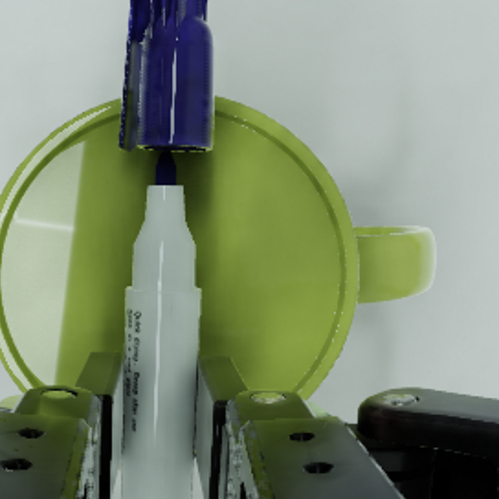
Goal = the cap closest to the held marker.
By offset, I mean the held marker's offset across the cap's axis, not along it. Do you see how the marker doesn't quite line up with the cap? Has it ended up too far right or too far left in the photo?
It's ended up too far left.

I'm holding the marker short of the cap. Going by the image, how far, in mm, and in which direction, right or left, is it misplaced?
1.8 mm, left

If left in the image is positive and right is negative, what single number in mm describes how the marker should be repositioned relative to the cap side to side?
-1.8 mm

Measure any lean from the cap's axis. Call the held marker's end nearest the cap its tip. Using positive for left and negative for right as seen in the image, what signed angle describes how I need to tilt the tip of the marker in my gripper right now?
-2°

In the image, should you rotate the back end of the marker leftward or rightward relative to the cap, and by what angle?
Leftward, 2°

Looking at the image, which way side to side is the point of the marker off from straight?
Left
